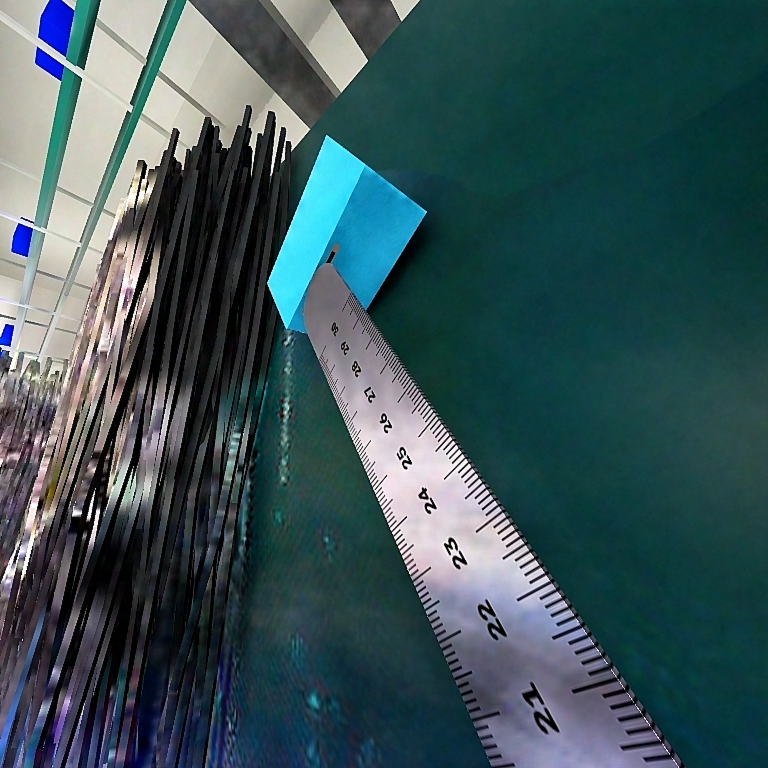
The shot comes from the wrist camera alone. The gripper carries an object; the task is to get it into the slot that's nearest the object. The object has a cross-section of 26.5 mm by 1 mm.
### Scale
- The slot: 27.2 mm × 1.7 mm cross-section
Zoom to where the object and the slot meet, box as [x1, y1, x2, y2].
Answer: [120, 140, 440, 460]
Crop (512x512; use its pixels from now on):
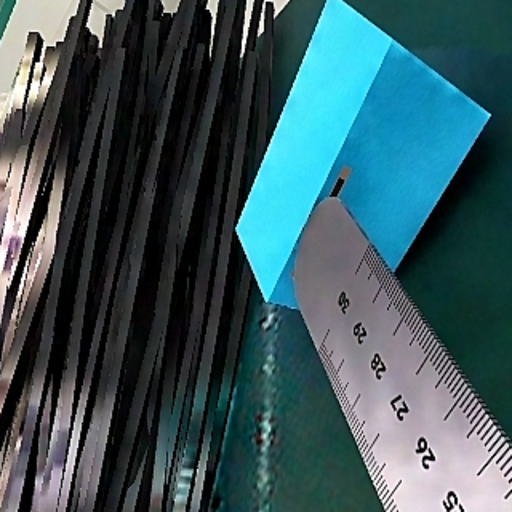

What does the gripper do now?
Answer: Tilt the object's back end 5° to the far side, pivoting on its leading end. Roll it 3° clockwise, as seen from its back end. Move the object 3.5 mm right and 6.5 mm to the far side. Then push it straight in.
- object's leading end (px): [305, 229]
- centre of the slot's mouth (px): [318, 226]
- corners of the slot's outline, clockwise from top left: [339, 177], [344, 180], [300, 268], [295, 267]
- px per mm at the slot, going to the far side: 3.4
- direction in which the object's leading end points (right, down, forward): [-0.40, -0.67, 0.62]
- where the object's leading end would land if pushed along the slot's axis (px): [295, 212]
